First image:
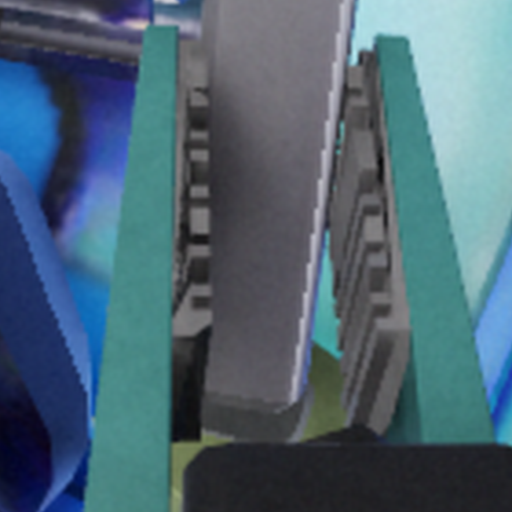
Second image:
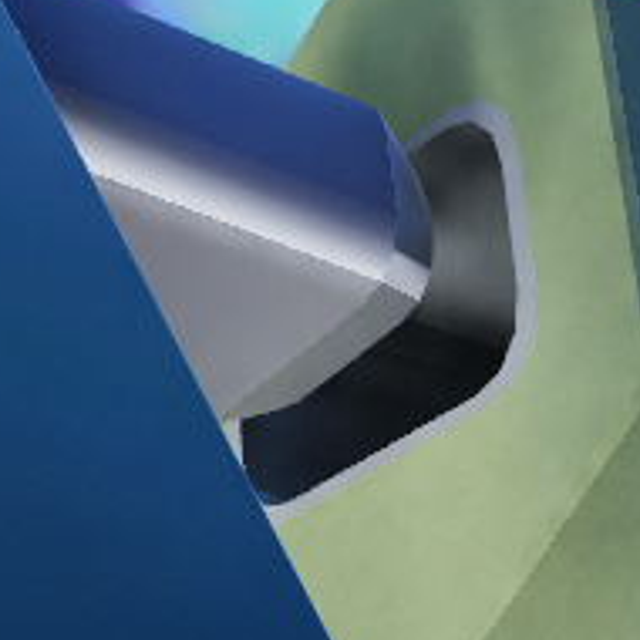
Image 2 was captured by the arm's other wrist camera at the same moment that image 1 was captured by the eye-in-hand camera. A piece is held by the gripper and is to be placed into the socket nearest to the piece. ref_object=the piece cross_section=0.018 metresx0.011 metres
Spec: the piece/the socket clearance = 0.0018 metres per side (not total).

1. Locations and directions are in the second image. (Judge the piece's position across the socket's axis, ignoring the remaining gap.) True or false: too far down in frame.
False
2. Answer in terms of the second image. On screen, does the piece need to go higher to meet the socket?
No
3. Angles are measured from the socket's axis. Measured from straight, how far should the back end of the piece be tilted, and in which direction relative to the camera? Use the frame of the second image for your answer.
2°, toward the camera
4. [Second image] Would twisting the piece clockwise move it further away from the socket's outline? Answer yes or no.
No
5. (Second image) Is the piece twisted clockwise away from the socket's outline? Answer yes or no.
No
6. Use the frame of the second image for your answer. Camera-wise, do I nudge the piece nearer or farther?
farther
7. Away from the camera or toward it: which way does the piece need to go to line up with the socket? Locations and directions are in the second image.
away
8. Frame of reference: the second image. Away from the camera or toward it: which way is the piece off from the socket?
toward
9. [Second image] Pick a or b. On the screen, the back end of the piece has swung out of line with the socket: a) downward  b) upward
b
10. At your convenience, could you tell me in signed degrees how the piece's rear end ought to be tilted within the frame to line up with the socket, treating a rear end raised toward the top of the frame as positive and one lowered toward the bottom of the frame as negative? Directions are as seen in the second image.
-2°
